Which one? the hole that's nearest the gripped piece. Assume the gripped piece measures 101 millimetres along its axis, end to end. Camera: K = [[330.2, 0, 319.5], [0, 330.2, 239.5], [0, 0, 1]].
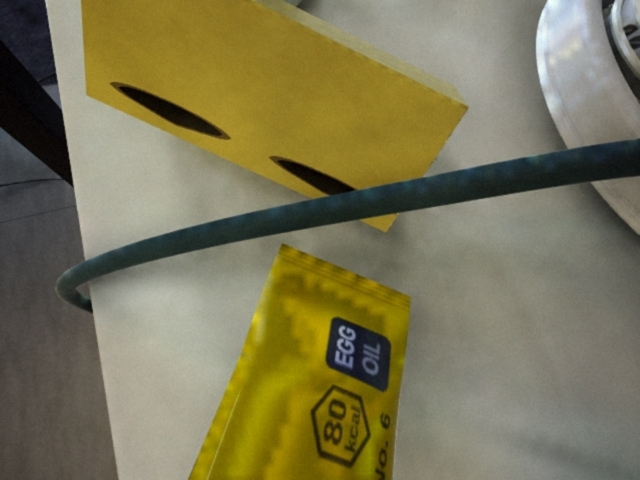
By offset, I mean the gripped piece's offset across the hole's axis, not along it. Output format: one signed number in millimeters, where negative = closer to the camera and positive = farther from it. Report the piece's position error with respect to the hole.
1.0
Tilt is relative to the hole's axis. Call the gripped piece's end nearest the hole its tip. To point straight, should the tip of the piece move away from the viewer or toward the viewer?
away
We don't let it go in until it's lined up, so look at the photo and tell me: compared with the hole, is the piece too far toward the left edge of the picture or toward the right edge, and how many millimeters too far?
Toward the right edge, 11.0 mm
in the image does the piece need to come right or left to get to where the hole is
left
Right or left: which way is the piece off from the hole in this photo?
It's off to the right.
